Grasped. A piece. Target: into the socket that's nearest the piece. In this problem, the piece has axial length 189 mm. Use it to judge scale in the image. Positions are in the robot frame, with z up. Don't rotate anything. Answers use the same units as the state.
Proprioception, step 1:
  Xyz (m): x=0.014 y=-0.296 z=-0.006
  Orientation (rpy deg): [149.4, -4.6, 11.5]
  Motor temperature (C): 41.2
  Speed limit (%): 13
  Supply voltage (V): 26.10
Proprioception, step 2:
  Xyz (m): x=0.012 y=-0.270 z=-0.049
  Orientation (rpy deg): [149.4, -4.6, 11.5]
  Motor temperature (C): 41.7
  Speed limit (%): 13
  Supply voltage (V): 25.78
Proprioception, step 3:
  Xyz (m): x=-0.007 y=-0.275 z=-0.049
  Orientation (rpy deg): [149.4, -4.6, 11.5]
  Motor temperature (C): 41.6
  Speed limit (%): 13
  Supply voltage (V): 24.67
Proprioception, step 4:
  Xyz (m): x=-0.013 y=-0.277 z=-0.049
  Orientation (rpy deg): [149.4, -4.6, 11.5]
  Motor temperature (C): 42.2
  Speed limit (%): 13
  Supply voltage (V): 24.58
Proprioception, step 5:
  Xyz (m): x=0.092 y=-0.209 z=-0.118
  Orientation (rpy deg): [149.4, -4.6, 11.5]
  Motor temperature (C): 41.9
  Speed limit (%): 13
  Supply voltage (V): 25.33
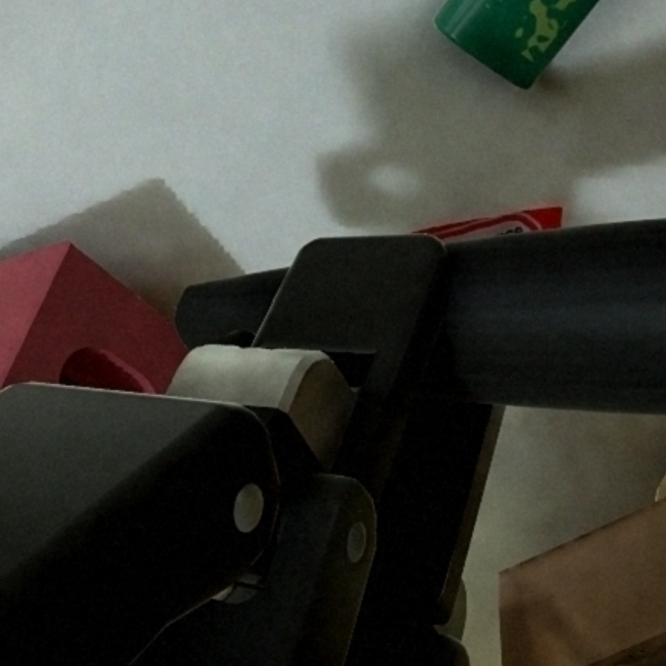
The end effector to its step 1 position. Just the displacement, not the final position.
x=-0.078 y=-0.087 z=0.112
